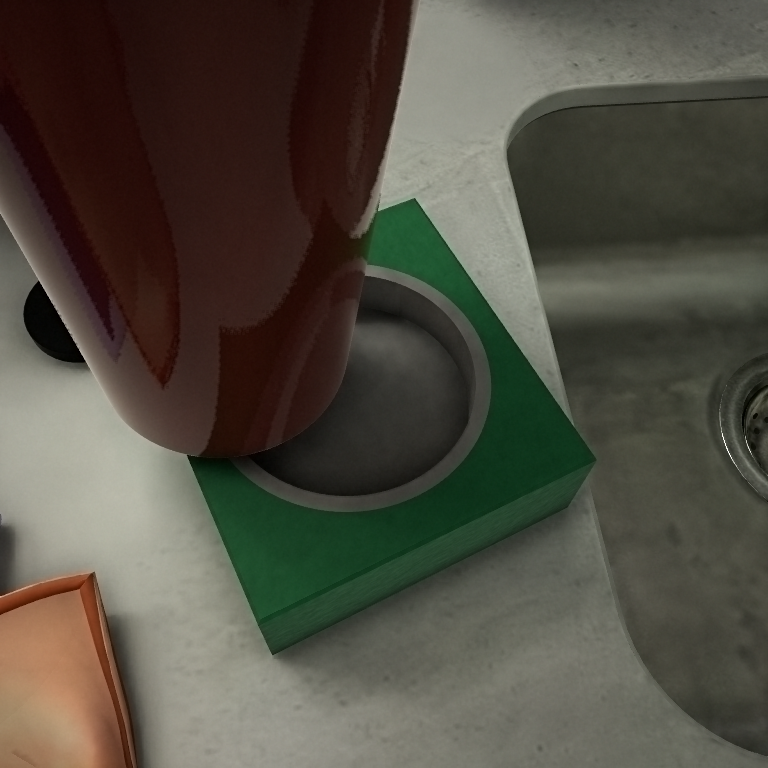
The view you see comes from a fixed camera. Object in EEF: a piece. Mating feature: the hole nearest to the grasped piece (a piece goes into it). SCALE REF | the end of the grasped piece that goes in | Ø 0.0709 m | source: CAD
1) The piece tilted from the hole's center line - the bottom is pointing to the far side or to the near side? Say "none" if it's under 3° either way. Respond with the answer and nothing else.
none
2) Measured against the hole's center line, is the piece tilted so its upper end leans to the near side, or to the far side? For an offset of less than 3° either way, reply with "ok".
ok
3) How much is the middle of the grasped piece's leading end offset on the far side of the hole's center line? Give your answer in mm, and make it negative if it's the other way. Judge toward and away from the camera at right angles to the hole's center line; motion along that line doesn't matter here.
12.4
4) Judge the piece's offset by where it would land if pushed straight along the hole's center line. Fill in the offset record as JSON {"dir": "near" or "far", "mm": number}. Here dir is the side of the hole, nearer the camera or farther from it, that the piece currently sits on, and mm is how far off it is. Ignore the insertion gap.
{"dir": "far", "mm": 12.4}
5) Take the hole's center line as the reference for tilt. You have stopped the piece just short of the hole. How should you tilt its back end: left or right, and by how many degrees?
Left, 3.5°
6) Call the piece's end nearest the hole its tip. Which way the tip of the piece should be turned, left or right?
It should be turned to the right.
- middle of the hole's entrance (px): (348, 376)
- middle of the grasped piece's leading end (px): (225, 350)
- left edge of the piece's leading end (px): (100, 364)
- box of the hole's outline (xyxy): [220, 274, 475, 495]
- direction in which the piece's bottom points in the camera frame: [-0.08, 0.52, 0.85]
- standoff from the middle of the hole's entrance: 3.2 mm
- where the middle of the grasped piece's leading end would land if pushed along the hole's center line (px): (227, 356)
